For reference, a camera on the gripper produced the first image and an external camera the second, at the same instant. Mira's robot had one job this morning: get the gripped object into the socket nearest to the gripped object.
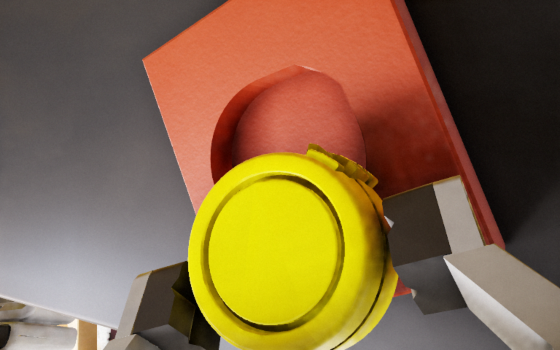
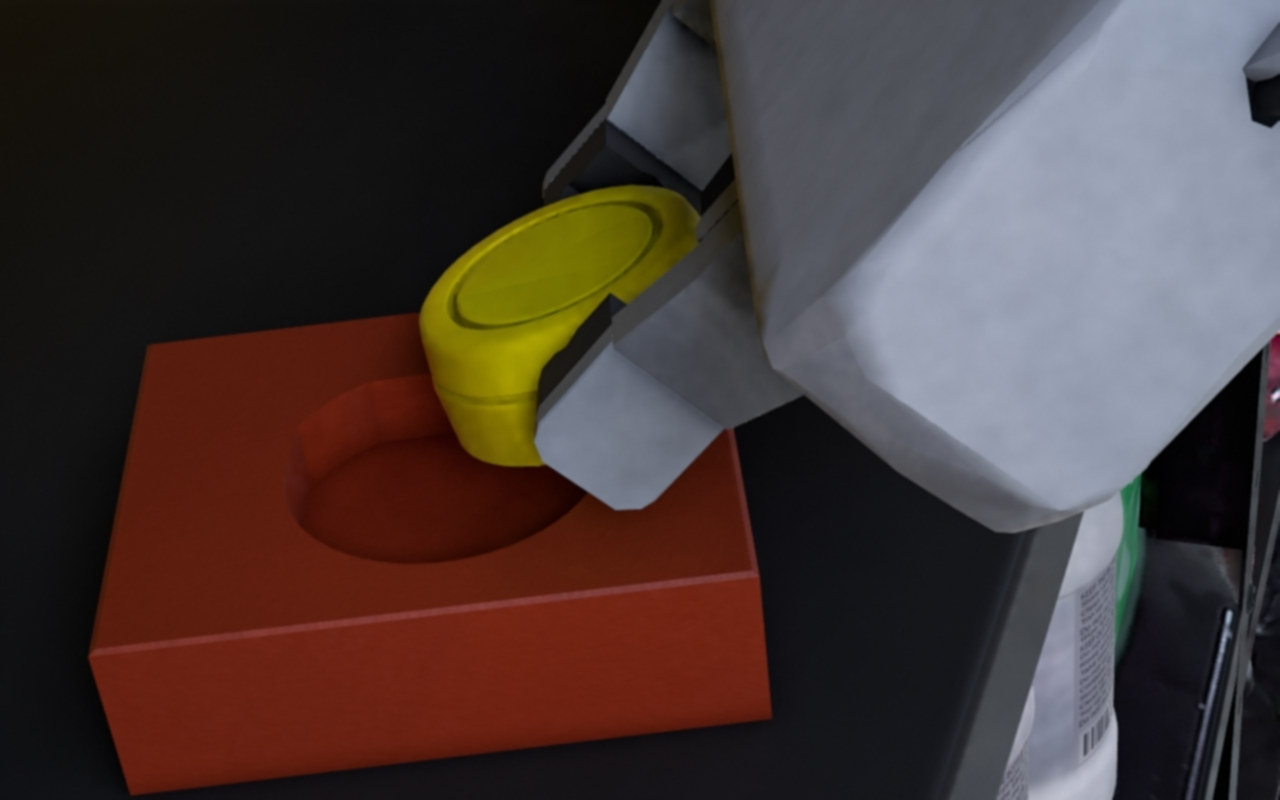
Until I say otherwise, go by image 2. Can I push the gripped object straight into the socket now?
Not yet. Swing the gripped object's rear end 16° right and 7° towards the camera, pivoting on its leading end. Move the gripped object 24 mm left and 1 mm towards the camera. Then push it straight in.
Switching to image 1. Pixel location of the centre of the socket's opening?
[282, 157]
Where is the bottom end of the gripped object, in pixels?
[306, 250]
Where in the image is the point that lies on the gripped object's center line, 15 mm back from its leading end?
[277, 245]
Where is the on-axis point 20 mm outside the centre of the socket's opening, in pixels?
[242, 161]
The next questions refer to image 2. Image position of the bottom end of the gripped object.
[599, 371]
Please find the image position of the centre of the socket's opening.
[438, 458]
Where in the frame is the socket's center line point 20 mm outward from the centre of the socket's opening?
[416, 339]
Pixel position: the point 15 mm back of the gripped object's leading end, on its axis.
[556, 280]
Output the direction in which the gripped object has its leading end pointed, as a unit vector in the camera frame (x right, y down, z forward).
[0.38, 0.81, 0.46]
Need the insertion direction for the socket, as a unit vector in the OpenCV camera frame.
[0.10, 0.82, 0.57]
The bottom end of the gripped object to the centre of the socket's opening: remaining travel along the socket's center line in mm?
10 mm
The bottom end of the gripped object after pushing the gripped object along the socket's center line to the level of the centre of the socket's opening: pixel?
[606, 429]
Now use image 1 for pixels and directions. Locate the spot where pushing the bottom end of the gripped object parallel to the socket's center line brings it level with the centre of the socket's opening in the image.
[322, 241]
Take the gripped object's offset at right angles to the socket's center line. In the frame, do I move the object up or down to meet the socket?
up
